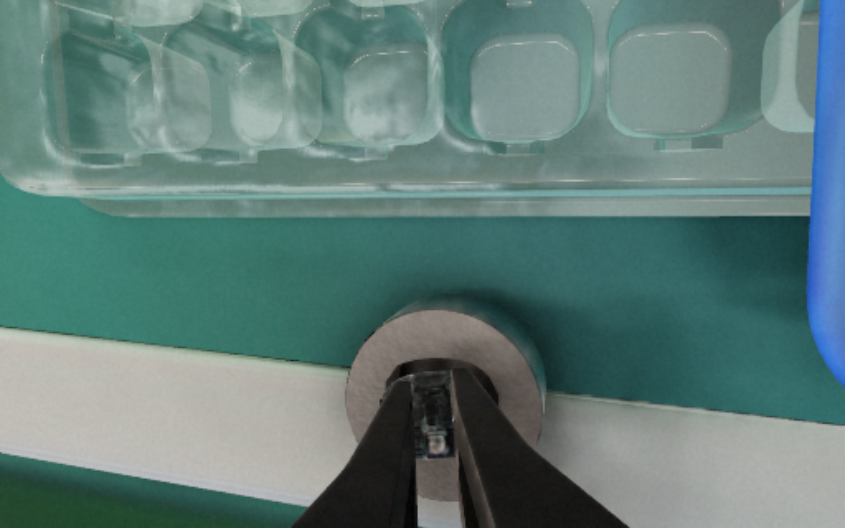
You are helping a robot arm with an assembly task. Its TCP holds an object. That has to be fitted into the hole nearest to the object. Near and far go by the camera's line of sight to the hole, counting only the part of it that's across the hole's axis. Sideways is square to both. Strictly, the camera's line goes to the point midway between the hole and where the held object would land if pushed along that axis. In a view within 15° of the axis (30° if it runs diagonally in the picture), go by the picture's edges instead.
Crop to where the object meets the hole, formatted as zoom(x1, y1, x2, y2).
zoom(320, 310, 520, 510)
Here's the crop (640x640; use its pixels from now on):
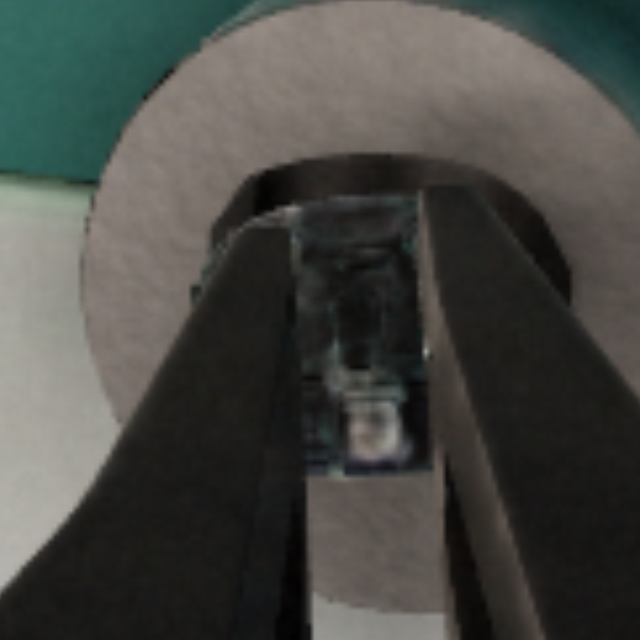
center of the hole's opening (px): (383, 311)
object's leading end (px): (365, 336)
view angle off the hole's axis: 24°
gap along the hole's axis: 4 mm
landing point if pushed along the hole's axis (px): (377, 314)
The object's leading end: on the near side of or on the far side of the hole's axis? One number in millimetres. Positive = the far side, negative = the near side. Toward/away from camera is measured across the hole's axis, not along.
0
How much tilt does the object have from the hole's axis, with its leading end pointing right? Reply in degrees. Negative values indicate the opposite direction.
-16
